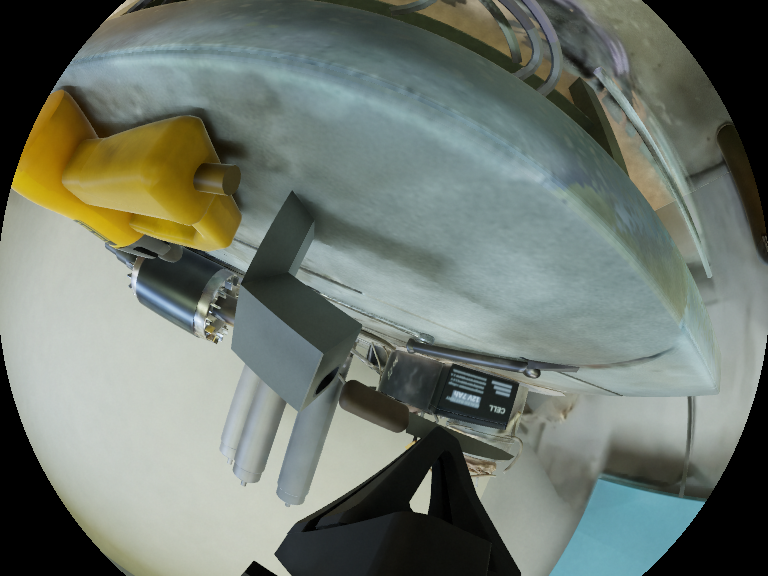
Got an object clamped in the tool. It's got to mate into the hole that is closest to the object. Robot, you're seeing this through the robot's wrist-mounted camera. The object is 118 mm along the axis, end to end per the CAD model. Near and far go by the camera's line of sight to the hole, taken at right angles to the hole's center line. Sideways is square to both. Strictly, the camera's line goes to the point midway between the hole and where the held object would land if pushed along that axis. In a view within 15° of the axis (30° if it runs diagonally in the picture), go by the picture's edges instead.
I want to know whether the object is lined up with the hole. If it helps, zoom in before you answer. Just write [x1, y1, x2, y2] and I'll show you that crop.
[260, 340, 410, 490]
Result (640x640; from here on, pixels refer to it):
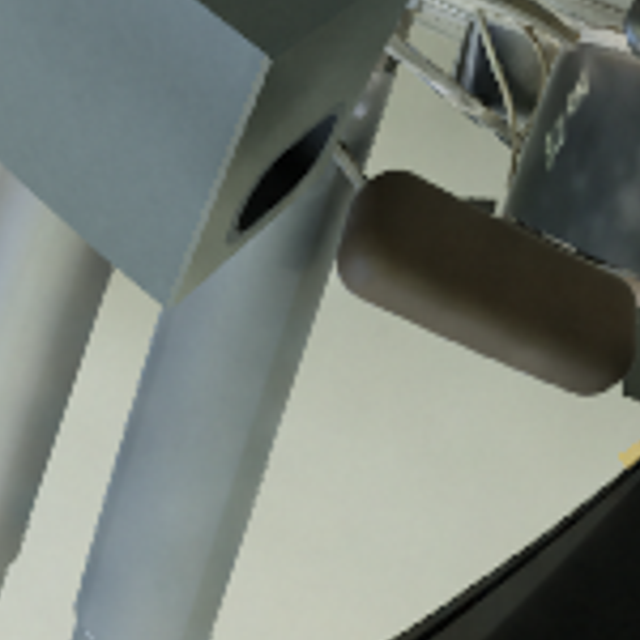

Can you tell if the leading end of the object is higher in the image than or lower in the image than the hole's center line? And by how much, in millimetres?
higher, 0.3 mm

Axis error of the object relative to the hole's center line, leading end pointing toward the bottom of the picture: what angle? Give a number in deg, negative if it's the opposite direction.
+9

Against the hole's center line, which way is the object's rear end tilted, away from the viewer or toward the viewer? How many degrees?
away, 22°

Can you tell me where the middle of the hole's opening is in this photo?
(287,173)

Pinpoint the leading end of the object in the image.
(351,217)

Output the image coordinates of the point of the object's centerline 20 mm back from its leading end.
(522,300)

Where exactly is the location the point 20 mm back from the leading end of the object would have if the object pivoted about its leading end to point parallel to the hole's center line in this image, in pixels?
(520,335)

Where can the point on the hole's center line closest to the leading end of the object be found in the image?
(353,222)

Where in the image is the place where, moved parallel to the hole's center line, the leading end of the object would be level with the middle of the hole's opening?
(283,166)
